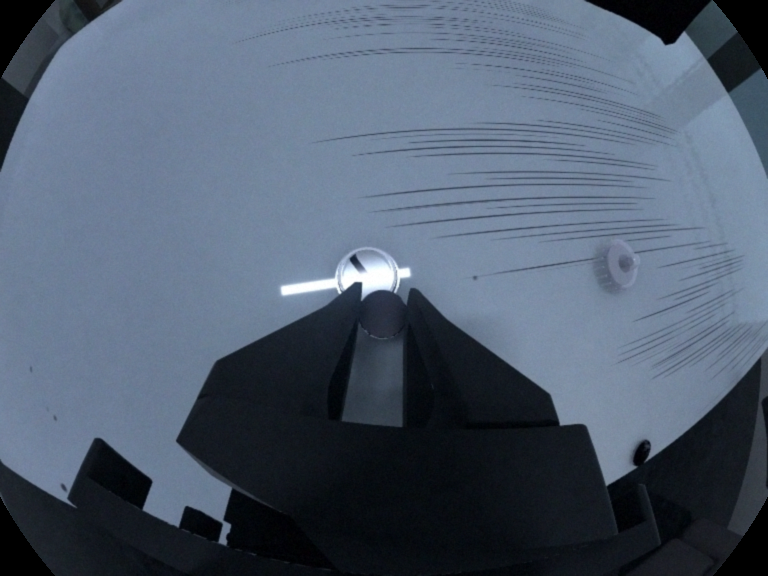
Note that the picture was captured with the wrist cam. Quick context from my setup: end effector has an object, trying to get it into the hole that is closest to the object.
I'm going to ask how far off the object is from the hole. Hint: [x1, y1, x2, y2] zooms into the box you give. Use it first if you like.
[230, 200, 480, 450]
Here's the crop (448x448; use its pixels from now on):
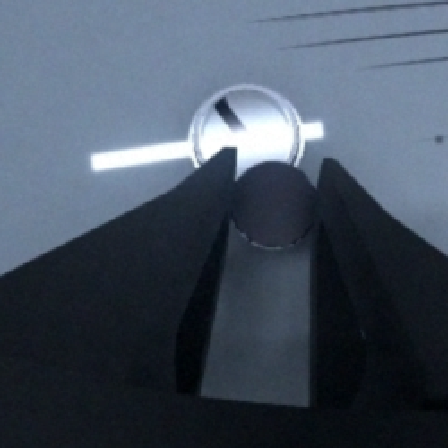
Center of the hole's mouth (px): (245, 134)
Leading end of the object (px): (273, 206)
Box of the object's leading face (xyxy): [229, 164, 316, 249]
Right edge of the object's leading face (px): (316, 206)
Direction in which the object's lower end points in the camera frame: [-0.06, 0.29, 0.96]

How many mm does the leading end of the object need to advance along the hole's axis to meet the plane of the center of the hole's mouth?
Hard to tell from nearly end-on: roughly 0 to 12 mm. A side view would settle it.
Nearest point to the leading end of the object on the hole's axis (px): (245, 130)
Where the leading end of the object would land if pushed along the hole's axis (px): (272, 207)

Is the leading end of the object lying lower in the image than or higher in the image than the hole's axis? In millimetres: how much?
Lower, 17.5 mm

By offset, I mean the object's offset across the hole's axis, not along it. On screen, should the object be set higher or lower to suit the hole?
higher

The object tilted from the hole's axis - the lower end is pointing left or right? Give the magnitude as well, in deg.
Unclear from this view: probably between 8 deg left and 23 deg right. I'd look again from closer, or from another side.

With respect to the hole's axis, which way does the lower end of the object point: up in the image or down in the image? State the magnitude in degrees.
Can't tell exactly from this view: probably between 5 deg down and 36 deg down. I'd look again from closer, or from another side.

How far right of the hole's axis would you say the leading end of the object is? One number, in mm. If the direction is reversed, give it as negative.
6.6

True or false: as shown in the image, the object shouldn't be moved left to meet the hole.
False
